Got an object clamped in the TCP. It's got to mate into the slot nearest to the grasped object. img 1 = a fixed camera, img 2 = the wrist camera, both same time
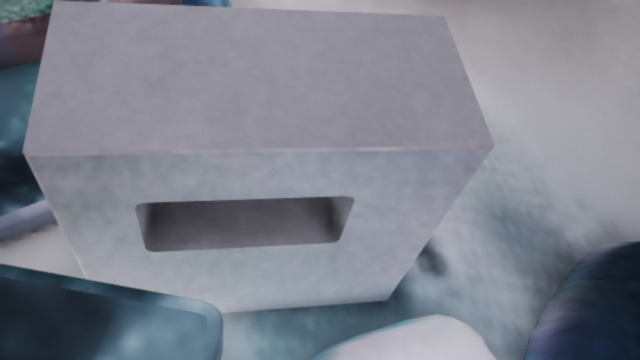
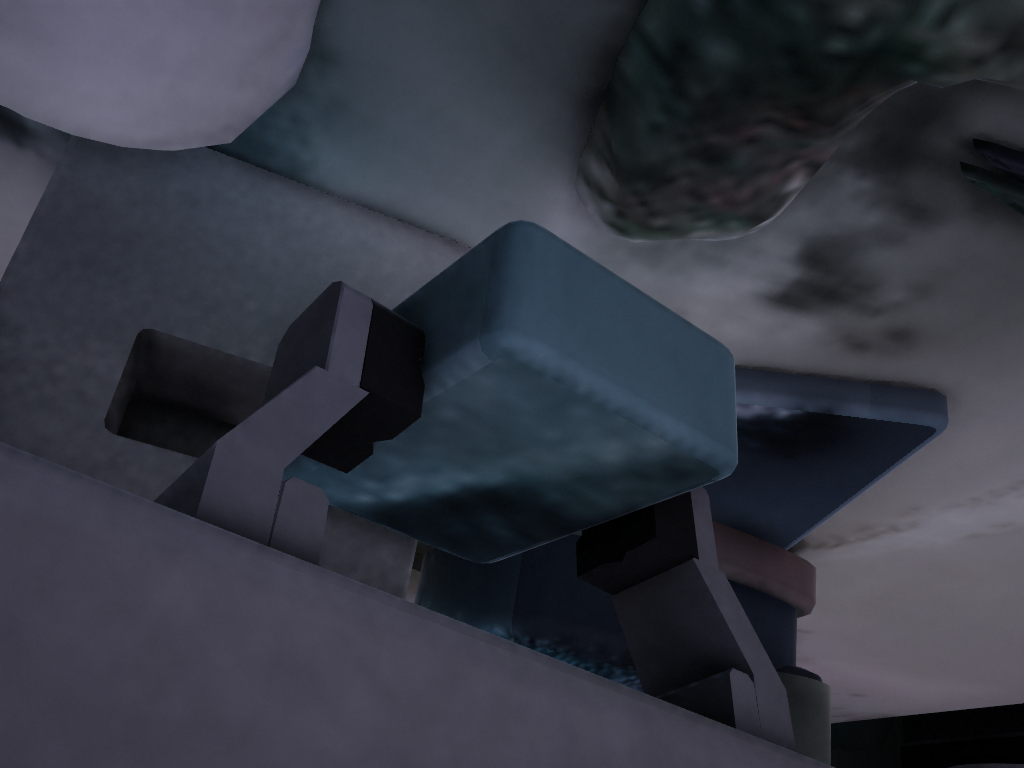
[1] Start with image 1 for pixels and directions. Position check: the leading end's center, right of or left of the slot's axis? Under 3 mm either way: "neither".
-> left

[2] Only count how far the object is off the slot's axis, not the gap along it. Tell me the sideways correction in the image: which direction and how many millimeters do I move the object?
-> Right, 28.2 mm

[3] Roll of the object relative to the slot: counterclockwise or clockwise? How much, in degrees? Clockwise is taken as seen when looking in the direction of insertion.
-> 0°

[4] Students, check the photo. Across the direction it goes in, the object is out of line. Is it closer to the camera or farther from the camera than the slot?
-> Closer

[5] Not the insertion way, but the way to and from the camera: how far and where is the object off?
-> 10.2 mm too close to the camera

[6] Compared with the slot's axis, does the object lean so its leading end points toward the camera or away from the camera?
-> toward

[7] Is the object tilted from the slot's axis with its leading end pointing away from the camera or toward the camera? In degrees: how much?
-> toward, 7°

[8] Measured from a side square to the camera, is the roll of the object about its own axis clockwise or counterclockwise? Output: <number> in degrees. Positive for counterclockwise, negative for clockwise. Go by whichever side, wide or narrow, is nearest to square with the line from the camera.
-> 15

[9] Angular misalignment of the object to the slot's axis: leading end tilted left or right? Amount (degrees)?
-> right, 15°

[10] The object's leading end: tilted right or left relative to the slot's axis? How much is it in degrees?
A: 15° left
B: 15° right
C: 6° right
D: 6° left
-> B
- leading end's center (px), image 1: (106, 295)
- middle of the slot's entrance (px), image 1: (247, 225)
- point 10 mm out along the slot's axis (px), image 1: (250, 264)
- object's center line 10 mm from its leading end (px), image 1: (86, 350)
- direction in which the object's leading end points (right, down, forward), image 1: [0.14, -0.86, 0.49]
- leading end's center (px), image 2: (392, 477)
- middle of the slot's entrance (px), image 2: (244, 413)
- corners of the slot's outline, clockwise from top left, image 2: (140, 325), (371, 398), (346, 500), (99, 430)
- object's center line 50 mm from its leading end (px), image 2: (576, 376)
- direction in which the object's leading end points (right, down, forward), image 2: [-0.63, 0.36, 0.69]
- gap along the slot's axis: 19.8 mm
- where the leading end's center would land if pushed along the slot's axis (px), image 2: (364, 505)
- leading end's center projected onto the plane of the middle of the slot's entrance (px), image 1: (113, 203)

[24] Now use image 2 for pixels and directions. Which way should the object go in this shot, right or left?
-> It should go left.

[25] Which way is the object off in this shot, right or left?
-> It's off to the right.
